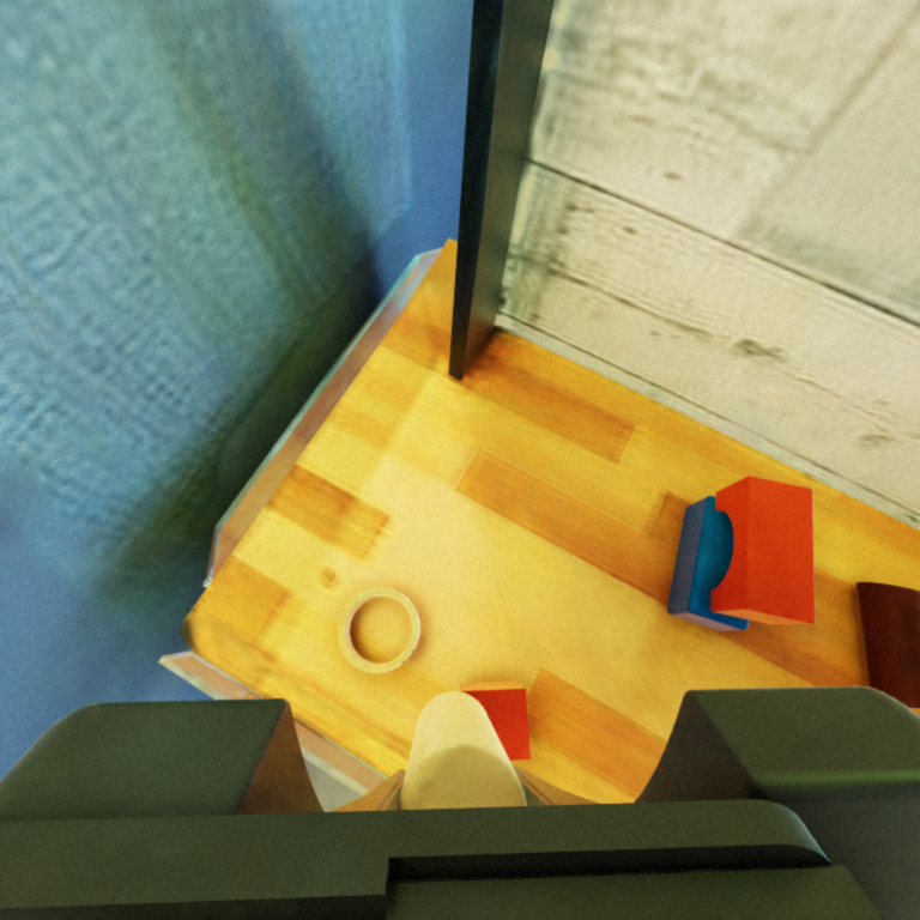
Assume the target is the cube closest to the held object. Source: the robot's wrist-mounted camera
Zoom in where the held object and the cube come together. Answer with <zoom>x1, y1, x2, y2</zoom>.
<zoom>320, 560, 580, 820</zoom>
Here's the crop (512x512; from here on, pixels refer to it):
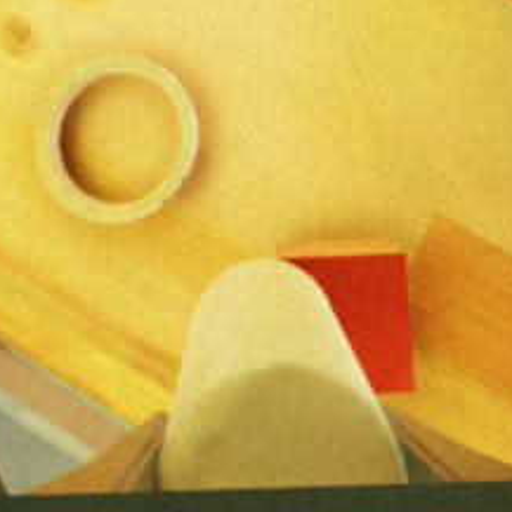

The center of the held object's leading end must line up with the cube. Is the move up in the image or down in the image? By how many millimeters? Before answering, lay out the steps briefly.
Leading end at (263, 337), cube at (346, 324)
Gap along the axis ≈ 25.4 mm
Pushed straight on, it lands at (261, 315)
Its miss has a component of 9.8 px up in the image
Scale that way ≈ 5.03 px/mm
Offset = 9.8 / 5.03 = 1.9 mm
So: Down, 1.9 mm

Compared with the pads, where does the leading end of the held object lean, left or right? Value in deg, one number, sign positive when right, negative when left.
0

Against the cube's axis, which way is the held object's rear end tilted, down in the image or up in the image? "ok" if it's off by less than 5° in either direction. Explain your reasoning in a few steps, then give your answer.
Leading end at (263, 337)
50 mm back along its center line: (271, 408)
If it were straight, that would be at (268, 401)
The difference has a component of 7.0 px down in the image
At about 7.67 px/mm, that's 7.0 / 7.67 = 0.9 mm
Its rear end leans asin(0.9 / 50) = 1° that way, so its leading end points up in the image
So: ok
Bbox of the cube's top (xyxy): [279, 252, 416, 400]
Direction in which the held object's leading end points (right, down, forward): [-0.04, 0.30, 0.95]
